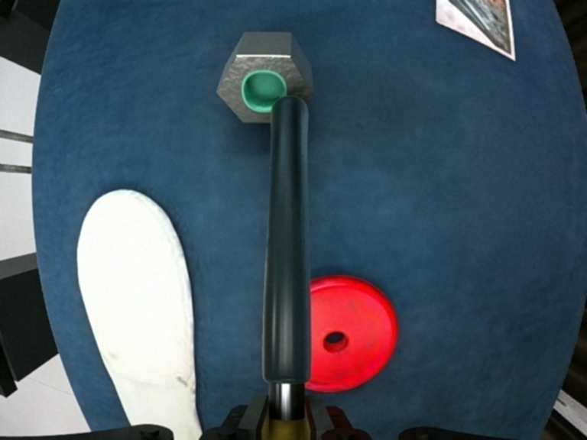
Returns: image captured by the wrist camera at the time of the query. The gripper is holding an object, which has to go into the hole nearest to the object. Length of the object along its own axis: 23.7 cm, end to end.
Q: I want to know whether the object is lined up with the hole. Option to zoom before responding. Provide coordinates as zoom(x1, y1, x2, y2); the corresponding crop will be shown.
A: zoom(160, 0, 430, 270)
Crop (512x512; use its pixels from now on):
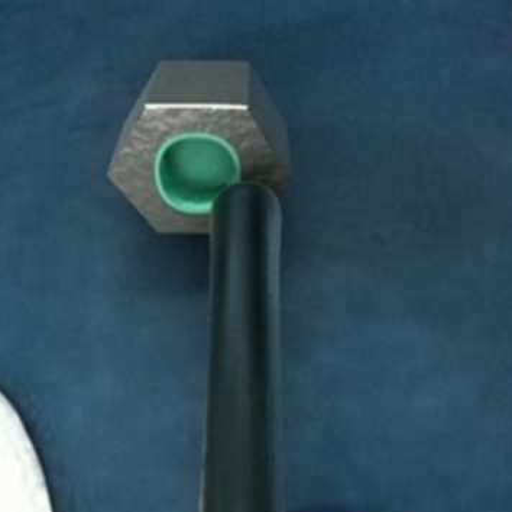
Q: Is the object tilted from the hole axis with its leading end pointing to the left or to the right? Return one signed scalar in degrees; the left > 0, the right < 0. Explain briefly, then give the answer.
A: Leading end at [245, 209]
50 mm back along its center line: [243, 349]
If it were straight, that would be at [242, 346]
The difference has a component of 1.5 px to the right
At about 4.28 px/mm, that's 1.5 / 4.28 = 0.4 mm
Its tail end leans asin(0.4 / 50) = 0° that way
Final answer: 0
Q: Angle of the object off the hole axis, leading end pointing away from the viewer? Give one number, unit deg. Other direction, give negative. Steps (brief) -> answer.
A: If it were straight, the object would be seen about 39° from end-on
It's seen about 41° from end-on
Its tail end leans 41 - 39 = 2° away from the viewer, so its leading end points toward the viewer
Final answer: -2
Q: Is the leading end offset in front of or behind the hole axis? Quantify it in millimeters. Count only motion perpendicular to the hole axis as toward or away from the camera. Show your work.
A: Leading end at [245, 209], hole at [197, 175]
Gap along the axis ≈ 4.3 mm
Pushed straight in, it lands at [245, 200]
Its miss has a component of 21.7 px away from the viewer
Scale that way ≈ 2.7 px/mm
Offset = 21.7 / 2.7 = 8.0 mm
Final answer: 8.0 mm behind
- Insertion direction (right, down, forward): [0.01, -0.87, 0.49]
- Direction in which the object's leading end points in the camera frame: [0.00, -0.89, 0.46]
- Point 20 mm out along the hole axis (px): [191, 219]
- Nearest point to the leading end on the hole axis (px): [196, 183]
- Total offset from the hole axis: 16.6 mm
